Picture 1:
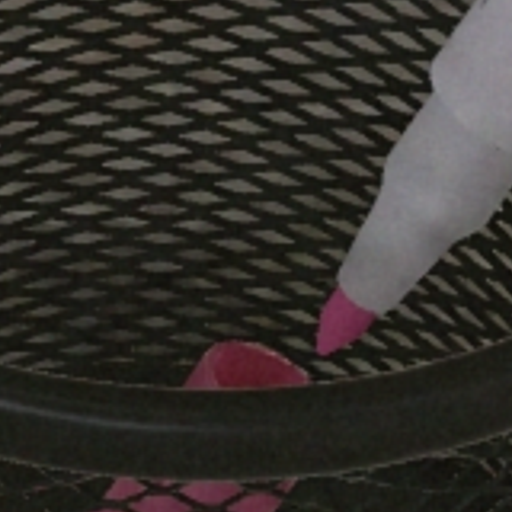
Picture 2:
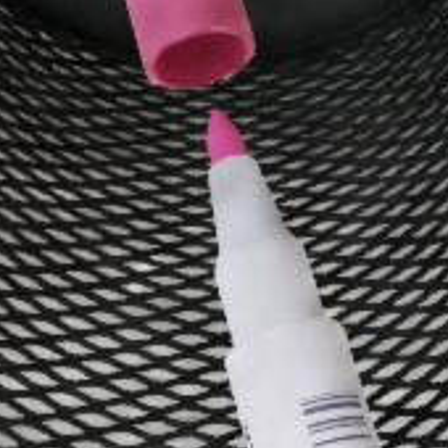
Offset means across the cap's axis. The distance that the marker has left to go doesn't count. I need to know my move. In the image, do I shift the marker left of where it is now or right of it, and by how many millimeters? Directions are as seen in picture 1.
Left of it, 1.4 mm
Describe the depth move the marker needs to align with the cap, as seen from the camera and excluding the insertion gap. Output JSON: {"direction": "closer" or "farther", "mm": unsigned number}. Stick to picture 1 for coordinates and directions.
{"direction": "closer", "mm": 0.7}
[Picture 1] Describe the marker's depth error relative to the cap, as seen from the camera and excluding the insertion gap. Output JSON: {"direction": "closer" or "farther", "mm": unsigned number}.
{"direction": "farther", "mm": 0.7}
